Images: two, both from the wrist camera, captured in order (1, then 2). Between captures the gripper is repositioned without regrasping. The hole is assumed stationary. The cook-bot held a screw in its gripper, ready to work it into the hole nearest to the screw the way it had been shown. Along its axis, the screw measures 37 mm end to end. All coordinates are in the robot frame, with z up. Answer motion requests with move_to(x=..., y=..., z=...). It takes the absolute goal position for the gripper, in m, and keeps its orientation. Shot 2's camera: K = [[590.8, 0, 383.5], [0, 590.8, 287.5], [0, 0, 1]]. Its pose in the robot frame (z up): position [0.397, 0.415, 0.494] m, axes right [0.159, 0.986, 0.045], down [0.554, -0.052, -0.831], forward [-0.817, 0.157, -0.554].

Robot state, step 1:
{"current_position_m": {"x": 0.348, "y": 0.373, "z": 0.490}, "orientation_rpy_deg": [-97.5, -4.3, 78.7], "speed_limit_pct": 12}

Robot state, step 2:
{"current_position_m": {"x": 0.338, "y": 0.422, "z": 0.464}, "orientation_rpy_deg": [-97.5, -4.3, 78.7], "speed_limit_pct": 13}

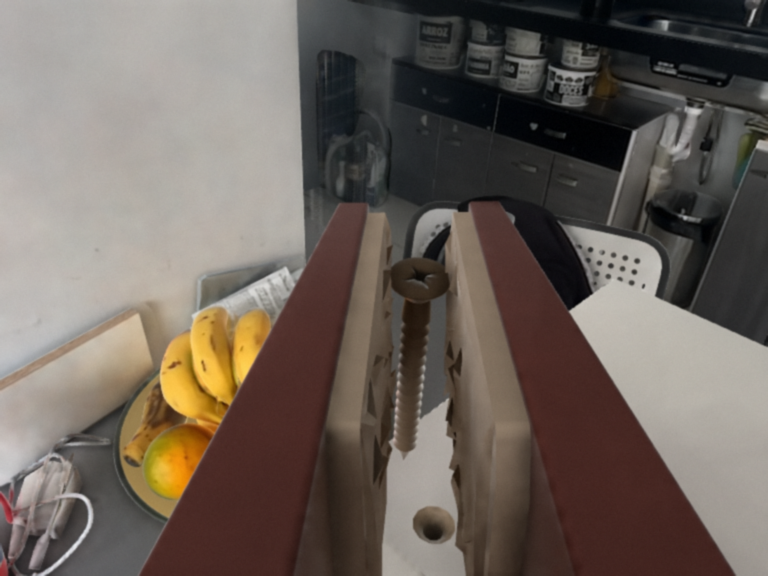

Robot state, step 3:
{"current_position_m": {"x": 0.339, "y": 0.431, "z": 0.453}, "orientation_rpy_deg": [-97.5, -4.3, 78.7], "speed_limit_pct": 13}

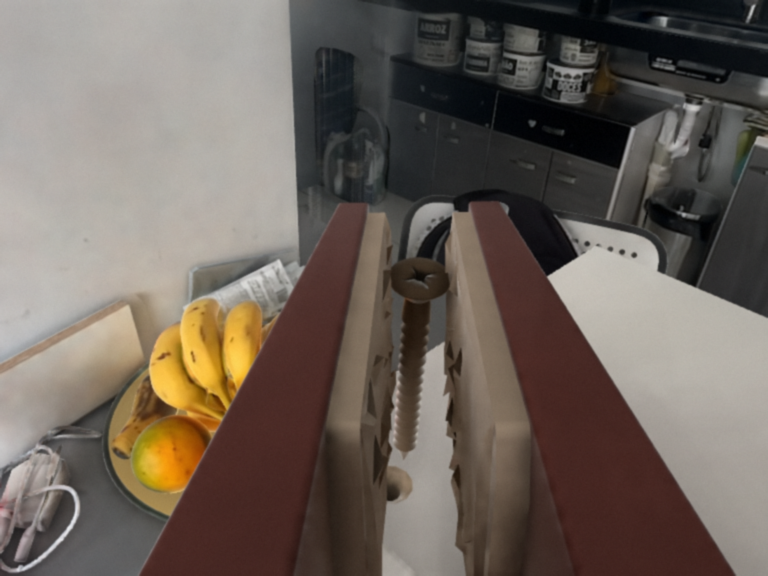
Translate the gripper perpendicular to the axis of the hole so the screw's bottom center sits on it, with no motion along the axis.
move_to(x=0.335, y=0.430, z=0.453)

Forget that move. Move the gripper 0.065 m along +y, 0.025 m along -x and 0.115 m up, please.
move_to(x=0.314, y=0.496, z=0.568)

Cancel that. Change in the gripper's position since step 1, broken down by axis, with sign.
{"x": -0.009, "y": 0.058, "z": -0.037}

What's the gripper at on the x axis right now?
0.339
